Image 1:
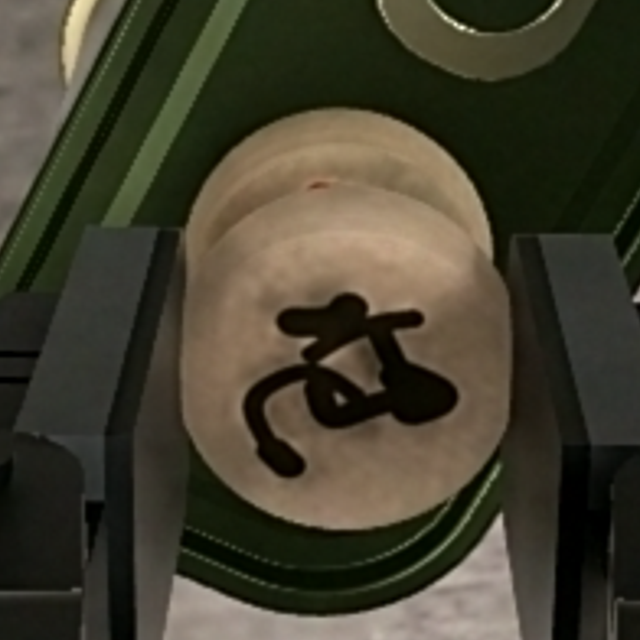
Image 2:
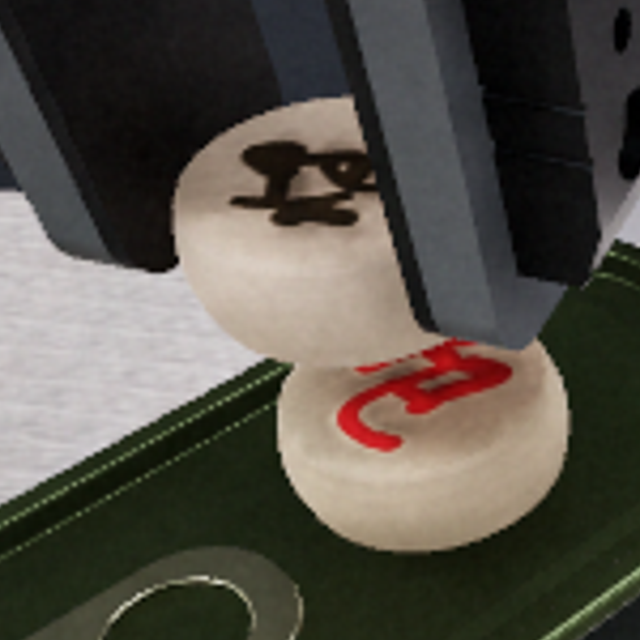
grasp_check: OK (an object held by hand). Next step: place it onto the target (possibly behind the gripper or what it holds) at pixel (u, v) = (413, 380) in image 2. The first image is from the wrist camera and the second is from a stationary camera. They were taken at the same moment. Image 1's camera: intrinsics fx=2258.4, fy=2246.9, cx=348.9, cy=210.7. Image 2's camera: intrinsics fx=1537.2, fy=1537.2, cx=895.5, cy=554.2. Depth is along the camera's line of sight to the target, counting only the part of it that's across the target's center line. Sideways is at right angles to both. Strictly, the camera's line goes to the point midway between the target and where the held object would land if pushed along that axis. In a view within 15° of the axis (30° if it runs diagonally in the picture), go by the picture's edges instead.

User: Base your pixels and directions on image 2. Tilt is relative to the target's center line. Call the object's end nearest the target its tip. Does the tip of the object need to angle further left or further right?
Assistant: Further right
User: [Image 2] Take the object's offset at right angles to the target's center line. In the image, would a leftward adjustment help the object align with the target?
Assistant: No
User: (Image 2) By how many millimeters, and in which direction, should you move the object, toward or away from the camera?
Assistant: 1.5 mm away from the camera
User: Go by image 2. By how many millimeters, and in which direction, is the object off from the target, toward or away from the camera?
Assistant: 1.5 mm toward the camera
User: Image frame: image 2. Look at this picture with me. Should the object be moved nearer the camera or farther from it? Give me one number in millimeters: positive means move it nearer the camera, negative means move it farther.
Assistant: -1.5 mm
